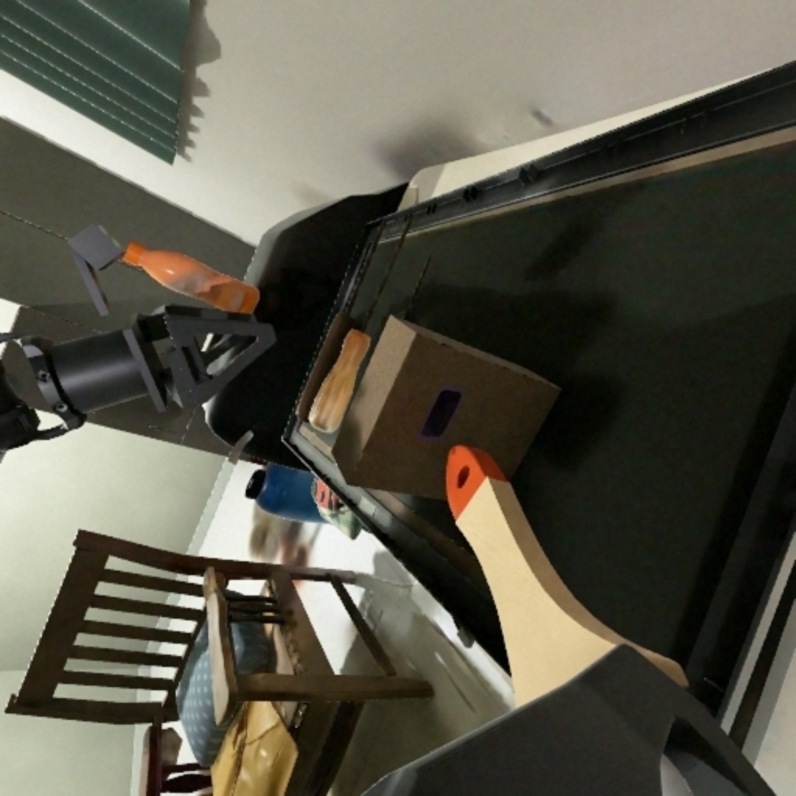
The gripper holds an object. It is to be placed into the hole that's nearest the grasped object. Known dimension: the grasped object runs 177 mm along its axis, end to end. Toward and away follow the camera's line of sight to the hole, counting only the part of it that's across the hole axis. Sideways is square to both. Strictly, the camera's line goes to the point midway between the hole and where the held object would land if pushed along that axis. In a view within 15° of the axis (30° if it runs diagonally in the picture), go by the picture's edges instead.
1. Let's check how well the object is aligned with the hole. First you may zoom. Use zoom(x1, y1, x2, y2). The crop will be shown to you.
zoom(290, 290, 590, 590)
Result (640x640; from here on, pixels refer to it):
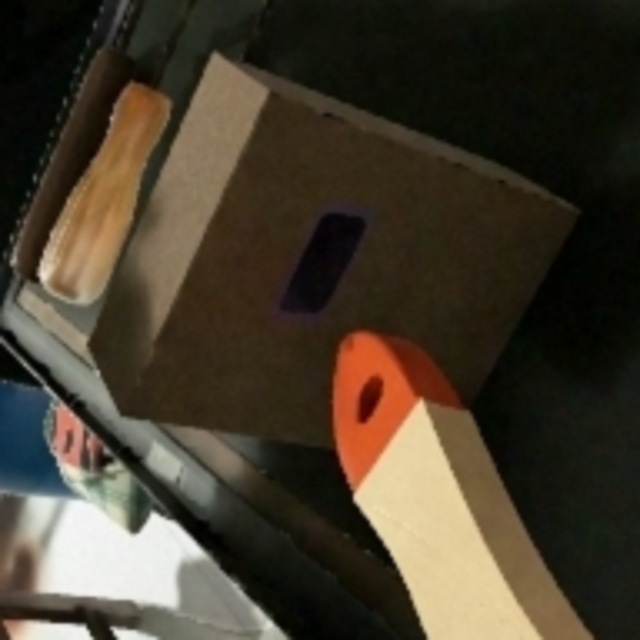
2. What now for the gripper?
Tilt the object's back end 11° to the right and 13° away from the viewer, pivoting on its leading end. Shift the object 6.0 mm to the right and 4.6 mm toward the viewer. Then slide it straight in.
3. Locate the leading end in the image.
(359, 343)
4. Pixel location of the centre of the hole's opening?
(323, 265)
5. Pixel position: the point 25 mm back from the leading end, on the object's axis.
(394, 419)
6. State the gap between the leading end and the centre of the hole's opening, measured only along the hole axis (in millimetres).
19.1 mm
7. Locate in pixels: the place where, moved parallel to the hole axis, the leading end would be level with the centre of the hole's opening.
(315, 296)
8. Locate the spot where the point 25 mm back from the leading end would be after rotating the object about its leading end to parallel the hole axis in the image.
(432, 419)
